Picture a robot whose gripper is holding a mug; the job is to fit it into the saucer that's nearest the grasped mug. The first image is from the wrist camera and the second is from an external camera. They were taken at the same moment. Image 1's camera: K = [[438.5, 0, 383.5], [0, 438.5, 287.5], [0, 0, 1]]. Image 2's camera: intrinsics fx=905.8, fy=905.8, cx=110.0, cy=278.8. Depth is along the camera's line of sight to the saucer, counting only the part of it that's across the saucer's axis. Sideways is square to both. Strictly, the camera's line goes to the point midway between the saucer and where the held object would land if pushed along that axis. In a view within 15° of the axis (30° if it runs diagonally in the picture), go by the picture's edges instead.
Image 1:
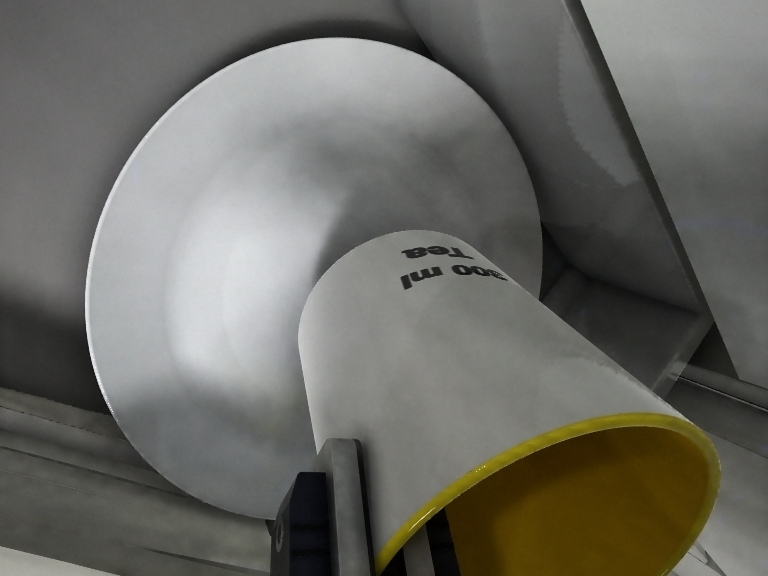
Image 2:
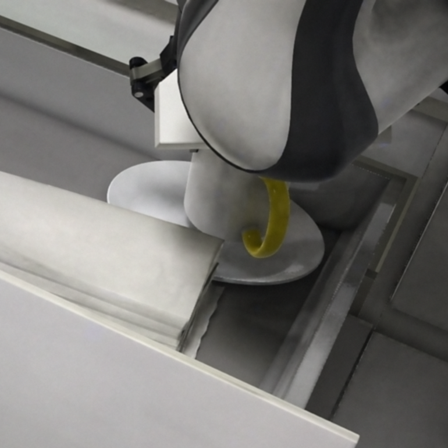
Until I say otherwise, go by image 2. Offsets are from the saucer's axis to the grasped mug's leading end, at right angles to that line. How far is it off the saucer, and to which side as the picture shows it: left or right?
9.3 mm to the right

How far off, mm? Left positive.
-9.3 mm

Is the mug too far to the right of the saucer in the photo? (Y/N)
Y

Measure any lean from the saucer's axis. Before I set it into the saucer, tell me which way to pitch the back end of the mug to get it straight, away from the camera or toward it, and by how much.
Away from the camera by 17°

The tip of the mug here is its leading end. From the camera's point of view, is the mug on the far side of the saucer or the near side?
The near side

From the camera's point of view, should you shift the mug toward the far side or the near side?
The far side

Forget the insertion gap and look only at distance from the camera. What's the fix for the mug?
Move it away from the camera.

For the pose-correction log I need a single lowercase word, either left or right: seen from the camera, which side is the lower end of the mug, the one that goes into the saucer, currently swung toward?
right

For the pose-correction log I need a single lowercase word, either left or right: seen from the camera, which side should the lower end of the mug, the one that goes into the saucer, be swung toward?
left
